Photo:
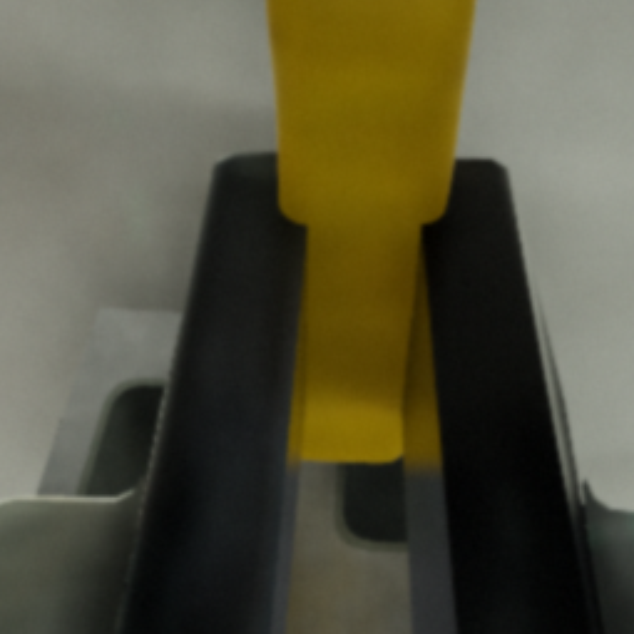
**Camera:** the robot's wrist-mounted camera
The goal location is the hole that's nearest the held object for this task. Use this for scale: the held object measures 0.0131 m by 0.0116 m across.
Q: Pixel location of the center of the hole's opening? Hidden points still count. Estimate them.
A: (419, 466)
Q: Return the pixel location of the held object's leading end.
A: (347, 413)
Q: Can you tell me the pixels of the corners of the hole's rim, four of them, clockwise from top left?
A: (348, 395), (486, 403), (500, 548), (341, 539)
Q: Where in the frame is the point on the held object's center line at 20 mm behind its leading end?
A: (353, 271)
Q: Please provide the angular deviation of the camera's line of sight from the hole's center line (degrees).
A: 33
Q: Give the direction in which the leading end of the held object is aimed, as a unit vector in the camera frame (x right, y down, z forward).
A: [-0.03, 0.73, 0.68]
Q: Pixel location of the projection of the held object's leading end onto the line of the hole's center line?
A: (427, 416)
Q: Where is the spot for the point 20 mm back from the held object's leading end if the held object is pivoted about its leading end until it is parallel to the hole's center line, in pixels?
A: (357, 258)
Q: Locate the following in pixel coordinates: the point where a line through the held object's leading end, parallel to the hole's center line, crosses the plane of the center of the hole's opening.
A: (344, 463)
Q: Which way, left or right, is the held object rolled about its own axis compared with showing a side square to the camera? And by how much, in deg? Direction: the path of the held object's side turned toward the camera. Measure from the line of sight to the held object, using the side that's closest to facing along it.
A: 1° left
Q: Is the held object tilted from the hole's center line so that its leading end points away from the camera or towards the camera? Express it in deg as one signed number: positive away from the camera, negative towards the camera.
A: +4
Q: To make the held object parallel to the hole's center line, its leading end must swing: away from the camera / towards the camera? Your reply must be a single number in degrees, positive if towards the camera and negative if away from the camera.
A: +4
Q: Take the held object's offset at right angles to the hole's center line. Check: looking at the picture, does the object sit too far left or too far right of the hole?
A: Too far left
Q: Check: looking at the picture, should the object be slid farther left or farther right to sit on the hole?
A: Farther right
